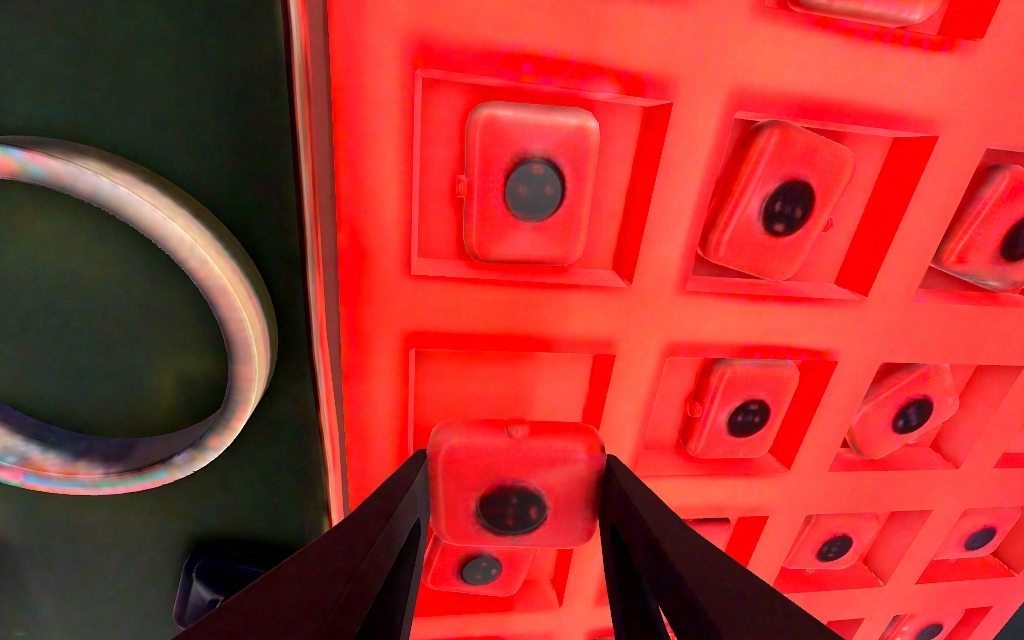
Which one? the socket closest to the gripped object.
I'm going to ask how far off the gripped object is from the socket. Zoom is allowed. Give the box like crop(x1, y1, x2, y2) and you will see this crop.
crop(390, 210, 790, 610)
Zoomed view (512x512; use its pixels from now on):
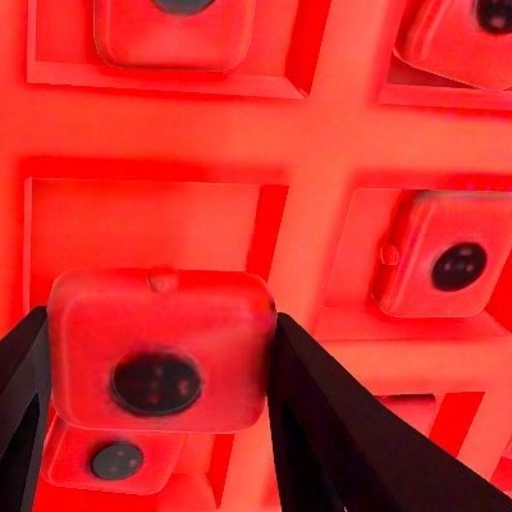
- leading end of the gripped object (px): (160, 337)
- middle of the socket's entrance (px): (151, 267)
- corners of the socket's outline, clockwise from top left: (24, 175), (290, 184), (254, 341), (21, 345)
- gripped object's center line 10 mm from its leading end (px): (159, 378)
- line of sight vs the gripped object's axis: 43.2°
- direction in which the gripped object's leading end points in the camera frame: [0.02, -0.41, 0.91]
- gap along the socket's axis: 29 mm
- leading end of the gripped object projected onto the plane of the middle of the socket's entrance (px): (142, 250)
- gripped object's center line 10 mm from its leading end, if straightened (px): (168, 377)
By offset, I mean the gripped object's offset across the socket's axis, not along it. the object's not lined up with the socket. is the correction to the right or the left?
to the right
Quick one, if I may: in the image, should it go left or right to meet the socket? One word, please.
right
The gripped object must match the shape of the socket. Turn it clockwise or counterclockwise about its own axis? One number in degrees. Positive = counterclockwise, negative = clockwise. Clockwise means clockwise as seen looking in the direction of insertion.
-4.6
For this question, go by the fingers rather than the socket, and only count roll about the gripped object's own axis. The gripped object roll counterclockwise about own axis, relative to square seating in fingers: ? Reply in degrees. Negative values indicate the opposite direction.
-0.1
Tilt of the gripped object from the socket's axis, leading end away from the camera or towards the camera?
away
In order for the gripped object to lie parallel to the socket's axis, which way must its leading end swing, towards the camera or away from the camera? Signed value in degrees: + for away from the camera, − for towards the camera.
-1.5
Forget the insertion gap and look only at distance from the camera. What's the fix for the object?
Move it away from the camera.
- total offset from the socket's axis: 6 mm
